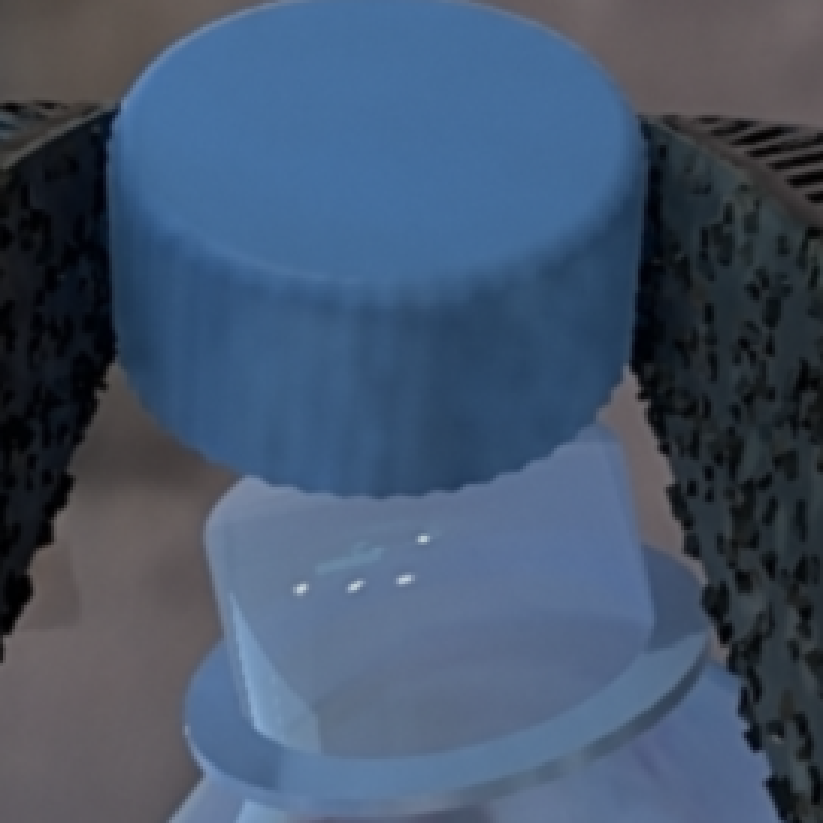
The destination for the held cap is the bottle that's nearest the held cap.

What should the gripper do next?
Tilt the held cap's top 10° to the left and 21° away from the viewer, pivoting on its bottom. Move the held cap 0.5 mm toward the viewer. Then guide it straight on.
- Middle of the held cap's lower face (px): (375, 318)
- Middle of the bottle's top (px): (414, 488)
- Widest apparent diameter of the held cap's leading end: 518 px
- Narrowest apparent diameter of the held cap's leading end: 332 px
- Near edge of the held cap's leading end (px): (393, 499)
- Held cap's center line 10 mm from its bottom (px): (378, 179)
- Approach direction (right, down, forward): [0.18, 0.97, 0.17]
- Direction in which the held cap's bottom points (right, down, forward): [-0.04, 0.87, 0.48]
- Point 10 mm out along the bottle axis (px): (381, 330)
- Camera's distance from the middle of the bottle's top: 15.2 cm
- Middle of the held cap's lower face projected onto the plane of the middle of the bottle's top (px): (409, 486)
